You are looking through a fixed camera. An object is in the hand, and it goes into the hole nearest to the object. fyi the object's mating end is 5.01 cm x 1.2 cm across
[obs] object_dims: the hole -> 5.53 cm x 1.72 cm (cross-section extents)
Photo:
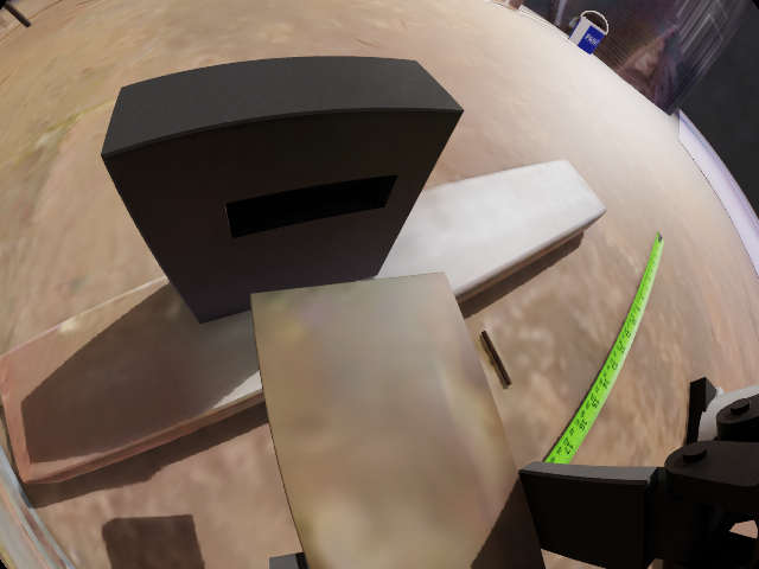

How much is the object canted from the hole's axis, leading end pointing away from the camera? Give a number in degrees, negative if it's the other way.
+5.8
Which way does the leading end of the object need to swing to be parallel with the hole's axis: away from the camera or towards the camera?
Towards
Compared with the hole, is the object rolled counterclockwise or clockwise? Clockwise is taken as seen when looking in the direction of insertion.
Clockwise
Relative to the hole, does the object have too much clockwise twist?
Yes.
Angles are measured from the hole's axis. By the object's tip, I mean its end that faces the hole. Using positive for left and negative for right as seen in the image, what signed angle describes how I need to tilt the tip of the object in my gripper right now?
6.0°
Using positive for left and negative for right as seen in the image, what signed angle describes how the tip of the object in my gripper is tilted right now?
-6.0°
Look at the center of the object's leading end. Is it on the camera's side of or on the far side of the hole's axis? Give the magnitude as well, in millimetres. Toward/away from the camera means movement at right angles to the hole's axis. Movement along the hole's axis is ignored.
6.6 mm to the camera's side
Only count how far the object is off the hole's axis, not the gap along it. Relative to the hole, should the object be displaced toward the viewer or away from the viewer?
Away from the viewer
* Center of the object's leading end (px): (351, 292)
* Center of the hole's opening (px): (314, 204)
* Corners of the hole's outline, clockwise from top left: (224, 204), (398, 174), (384, 207), (231, 238)
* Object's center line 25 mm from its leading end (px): (379, 389)
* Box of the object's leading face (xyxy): [249, 270, 444, 316]
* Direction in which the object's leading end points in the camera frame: [-0.28, -0.86, 0.43]
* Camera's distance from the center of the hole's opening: 10.4 cm
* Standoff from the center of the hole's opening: 34.7 mm
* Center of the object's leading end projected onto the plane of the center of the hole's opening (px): (310, 191)
